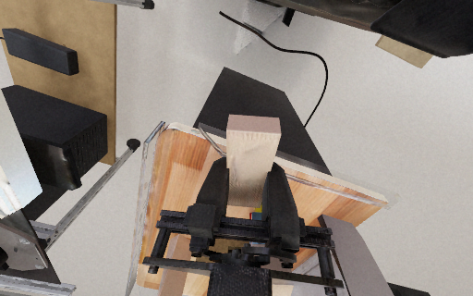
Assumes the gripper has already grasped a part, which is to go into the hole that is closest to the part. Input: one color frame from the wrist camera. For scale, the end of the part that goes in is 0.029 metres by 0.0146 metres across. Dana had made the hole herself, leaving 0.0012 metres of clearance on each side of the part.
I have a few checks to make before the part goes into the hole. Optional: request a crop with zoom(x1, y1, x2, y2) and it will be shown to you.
zoom(110, 50, 340, 280)
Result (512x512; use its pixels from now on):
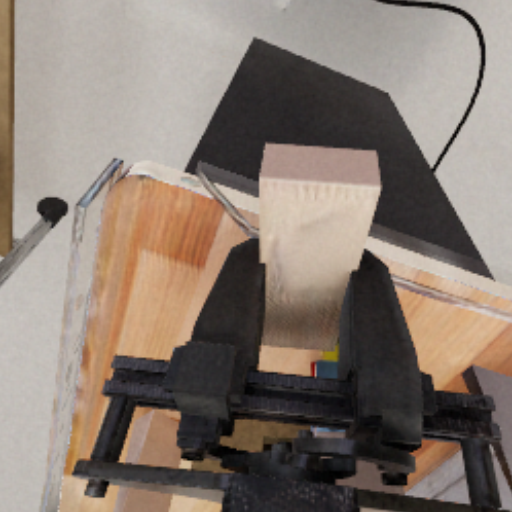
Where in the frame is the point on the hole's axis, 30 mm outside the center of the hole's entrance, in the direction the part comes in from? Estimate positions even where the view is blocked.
(292, 437)
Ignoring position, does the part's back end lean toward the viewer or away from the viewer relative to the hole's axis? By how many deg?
1 degree toward
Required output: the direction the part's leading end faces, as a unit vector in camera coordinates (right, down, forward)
[-0.02, 0.68, 0.73]
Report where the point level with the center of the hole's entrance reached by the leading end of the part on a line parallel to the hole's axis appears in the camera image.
(291, 412)
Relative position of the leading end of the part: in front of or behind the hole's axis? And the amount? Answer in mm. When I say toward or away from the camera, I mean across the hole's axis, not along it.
21.9 mm behind
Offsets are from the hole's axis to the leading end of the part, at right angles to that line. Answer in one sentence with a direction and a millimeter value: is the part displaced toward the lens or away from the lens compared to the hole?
It is displaced 21.9 mm away from the lens.
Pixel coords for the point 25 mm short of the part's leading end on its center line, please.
(302, 300)
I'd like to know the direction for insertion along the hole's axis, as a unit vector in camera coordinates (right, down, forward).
[-0.01, 0.70, 0.71]
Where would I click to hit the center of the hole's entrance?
(291, 455)
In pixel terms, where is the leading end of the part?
(298, 333)
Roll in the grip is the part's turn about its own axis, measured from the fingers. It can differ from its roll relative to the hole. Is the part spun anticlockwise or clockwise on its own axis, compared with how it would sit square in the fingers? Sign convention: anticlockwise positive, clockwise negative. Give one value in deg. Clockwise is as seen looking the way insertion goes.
1
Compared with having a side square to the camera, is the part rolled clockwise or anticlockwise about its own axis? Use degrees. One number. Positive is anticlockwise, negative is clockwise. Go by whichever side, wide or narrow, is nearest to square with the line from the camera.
3
